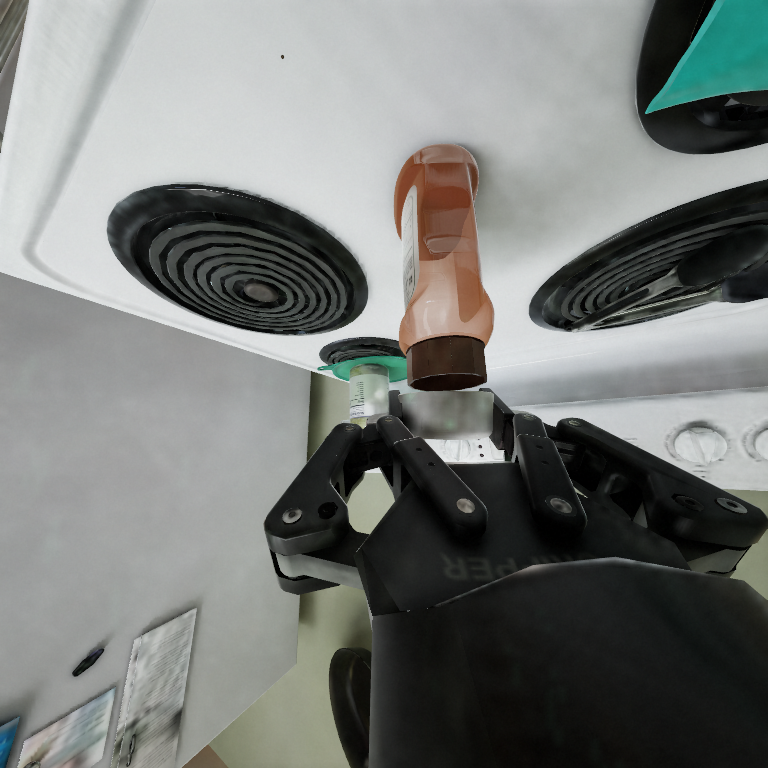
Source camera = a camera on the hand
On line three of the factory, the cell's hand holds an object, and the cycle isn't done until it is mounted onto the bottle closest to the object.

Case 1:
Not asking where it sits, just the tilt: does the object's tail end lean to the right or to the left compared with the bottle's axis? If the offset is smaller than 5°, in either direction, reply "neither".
neither
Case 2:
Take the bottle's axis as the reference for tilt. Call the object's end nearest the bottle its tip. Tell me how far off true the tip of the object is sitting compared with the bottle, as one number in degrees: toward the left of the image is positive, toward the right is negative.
-2.0°
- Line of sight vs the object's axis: 85.8°
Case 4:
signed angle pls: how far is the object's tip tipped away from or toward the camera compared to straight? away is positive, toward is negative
-6.6°
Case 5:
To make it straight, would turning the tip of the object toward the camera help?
No
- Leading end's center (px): (443, 394)
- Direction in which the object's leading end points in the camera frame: [0.00, -0.99, 0.12]
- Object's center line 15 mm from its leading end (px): (444, 420)
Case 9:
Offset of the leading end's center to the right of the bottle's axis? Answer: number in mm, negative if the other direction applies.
-2
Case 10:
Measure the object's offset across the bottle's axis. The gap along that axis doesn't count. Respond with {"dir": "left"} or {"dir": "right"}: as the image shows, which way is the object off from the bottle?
{"dir": "left"}
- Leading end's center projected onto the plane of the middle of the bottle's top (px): (442, 382)
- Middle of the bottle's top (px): (446, 383)
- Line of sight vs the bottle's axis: 76.9°
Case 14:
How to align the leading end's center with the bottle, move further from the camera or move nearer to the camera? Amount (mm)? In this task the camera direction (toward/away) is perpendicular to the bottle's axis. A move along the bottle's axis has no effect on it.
Hard to tell from this view: probably between 2 mm further and 14 mm further. I'd look again from closer, or from another side.
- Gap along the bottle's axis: 8 mm
